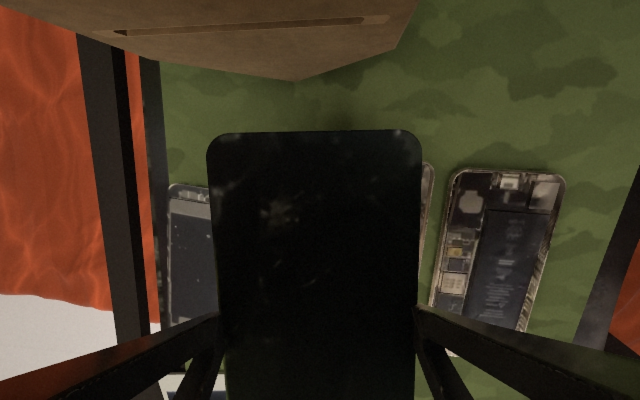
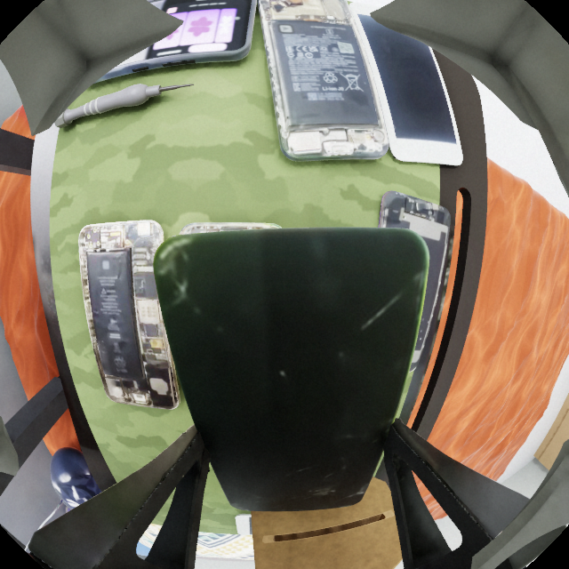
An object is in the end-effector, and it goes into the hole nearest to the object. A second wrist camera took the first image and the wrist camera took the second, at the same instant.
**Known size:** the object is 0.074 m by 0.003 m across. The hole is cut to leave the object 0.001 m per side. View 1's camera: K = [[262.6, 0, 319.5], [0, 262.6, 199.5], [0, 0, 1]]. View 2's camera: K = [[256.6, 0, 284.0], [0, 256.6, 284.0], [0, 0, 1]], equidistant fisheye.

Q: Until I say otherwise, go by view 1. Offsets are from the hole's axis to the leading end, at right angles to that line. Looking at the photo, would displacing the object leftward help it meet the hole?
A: Yes
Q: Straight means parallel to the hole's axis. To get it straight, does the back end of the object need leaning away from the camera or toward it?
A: Away from the camera
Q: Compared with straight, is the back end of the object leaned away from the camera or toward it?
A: Toward the camera
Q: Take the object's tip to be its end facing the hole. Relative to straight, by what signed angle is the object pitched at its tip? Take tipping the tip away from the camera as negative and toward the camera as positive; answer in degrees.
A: -6°
